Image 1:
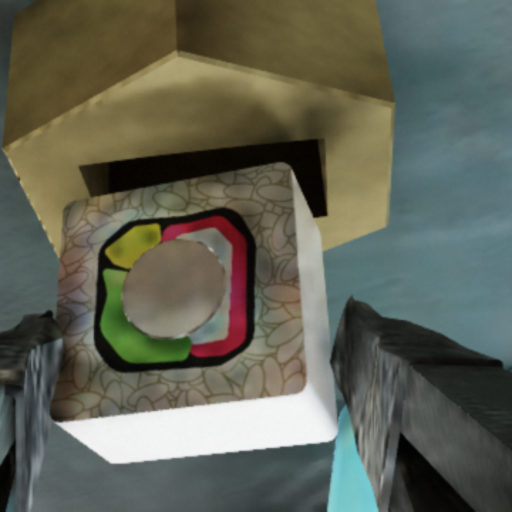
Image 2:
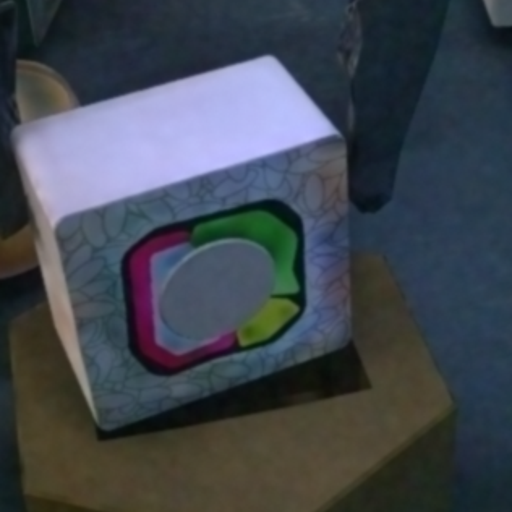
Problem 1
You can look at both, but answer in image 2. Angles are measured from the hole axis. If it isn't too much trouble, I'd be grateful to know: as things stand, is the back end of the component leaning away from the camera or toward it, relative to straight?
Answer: Toward
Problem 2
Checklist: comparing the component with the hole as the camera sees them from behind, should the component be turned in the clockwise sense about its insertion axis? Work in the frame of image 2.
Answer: Yes
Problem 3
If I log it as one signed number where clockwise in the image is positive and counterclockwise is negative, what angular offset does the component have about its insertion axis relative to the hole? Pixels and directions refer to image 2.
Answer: -10°
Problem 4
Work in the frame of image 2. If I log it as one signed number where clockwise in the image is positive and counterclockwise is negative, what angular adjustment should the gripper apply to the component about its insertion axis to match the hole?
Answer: 10°
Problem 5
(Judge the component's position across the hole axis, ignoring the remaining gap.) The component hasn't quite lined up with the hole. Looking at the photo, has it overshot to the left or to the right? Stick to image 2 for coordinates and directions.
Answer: It has overshot to the left.
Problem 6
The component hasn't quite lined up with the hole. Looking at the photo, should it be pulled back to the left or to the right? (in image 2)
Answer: It should be pulled back to the right.
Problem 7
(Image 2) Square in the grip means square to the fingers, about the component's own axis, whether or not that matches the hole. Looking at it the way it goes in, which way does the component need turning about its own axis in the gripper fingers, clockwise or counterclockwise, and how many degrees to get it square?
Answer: 21° clockwise
